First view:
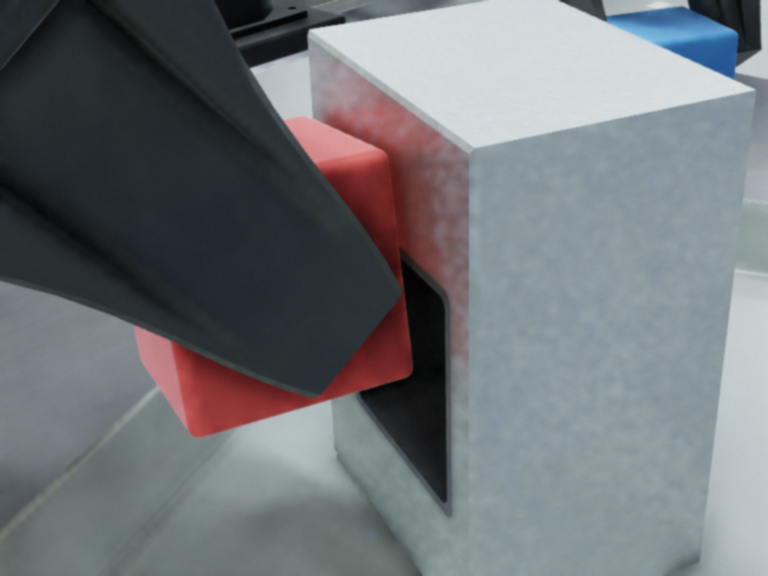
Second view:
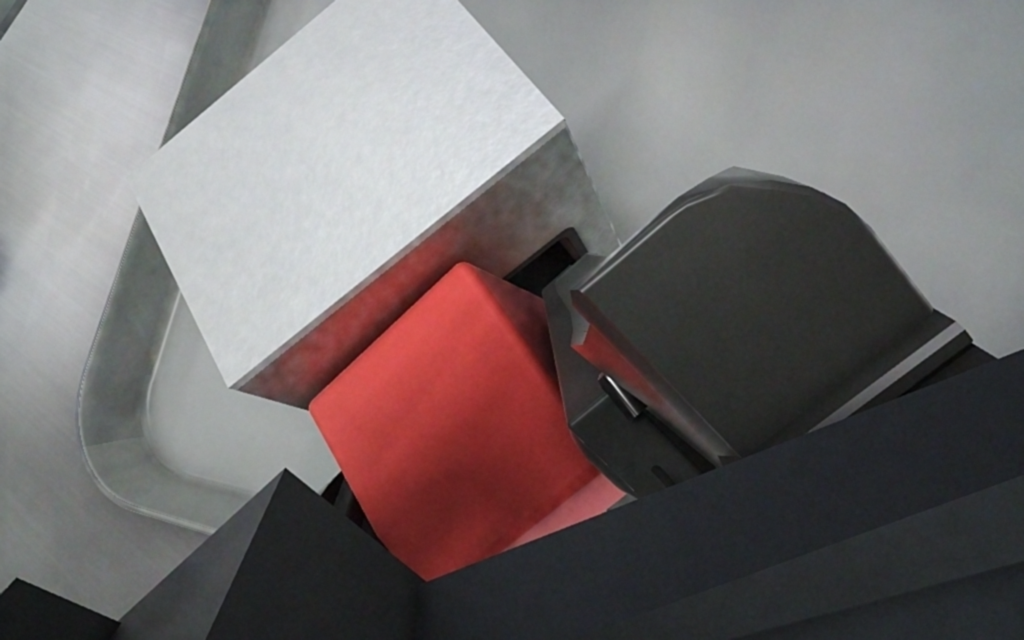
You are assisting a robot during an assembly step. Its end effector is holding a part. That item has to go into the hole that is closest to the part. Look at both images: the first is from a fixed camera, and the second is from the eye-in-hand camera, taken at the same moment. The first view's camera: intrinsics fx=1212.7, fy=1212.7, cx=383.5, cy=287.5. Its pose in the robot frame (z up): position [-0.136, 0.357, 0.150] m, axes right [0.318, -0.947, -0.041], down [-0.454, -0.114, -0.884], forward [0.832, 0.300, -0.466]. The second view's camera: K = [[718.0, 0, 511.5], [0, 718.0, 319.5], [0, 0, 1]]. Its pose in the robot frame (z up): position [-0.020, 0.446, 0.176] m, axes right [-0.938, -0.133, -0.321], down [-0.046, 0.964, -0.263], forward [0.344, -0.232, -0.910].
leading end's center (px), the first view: (360, 239)
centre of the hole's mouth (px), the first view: (396, 353)
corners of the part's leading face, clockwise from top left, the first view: (308, 112), (390, 149), (417, 377), (336, 311)
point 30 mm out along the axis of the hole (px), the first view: (224, 399)
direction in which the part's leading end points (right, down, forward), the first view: [0.91, -0.24, 0.33]
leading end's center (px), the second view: (440, 347)
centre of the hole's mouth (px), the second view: (515, 329)
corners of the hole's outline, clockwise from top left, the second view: (400, 364), (566, 234), (607, 301), (477, 402)
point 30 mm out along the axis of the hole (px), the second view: (605, 453)
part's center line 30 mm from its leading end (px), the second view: (534, 489)
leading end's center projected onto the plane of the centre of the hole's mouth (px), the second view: (437, 344)
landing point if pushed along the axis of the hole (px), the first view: (365, 238)
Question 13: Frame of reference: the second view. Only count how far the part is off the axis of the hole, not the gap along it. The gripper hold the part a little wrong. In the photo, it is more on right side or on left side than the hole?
Left side
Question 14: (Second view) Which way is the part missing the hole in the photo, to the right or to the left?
It's missing it to the left.
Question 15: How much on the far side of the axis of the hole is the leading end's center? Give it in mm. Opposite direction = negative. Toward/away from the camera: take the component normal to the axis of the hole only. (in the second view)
-14.6
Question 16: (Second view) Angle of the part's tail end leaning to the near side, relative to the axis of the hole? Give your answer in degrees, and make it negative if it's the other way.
-1
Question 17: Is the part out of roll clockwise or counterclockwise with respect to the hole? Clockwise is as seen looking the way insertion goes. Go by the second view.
counterclockwise
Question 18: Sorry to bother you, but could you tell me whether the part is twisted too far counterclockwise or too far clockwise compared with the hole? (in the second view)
Counterclockwise
